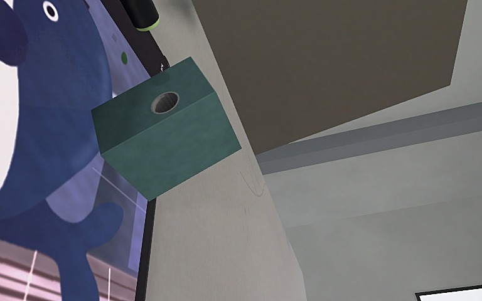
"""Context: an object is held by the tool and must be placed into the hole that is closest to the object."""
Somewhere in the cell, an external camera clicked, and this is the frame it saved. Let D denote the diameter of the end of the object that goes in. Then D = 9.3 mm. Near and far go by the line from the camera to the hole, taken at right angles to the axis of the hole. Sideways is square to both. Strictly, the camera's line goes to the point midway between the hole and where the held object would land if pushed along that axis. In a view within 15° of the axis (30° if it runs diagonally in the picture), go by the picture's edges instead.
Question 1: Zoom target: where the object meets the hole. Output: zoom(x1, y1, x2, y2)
zoom(60, 0, 250, 190)
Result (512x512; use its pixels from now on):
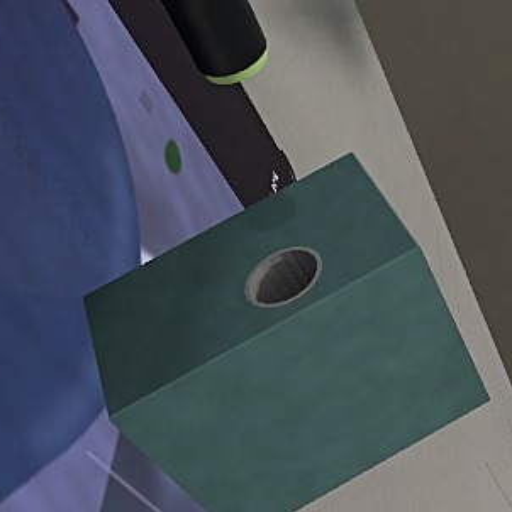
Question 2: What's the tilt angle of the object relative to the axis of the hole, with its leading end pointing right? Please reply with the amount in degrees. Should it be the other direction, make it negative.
-2
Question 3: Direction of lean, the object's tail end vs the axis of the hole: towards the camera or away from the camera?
Towards
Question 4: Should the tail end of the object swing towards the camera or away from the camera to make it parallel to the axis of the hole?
Away
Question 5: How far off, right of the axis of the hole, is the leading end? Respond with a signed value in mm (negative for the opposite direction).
9.9
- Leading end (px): (236, 63)
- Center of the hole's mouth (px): (283, 276)
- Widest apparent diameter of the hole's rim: 75 px
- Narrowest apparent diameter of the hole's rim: 45 px
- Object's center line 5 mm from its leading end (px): (219, 28)
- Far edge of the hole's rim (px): (272, 257)
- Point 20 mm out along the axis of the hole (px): (219, 178)
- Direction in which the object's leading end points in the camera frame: [0.19, 0.54, 0.82]
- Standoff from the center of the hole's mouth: 34.6 mm
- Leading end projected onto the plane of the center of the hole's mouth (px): (344, 256)
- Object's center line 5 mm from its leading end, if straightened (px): (216, 27)
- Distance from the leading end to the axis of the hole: 10.5 mm
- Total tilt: 6°
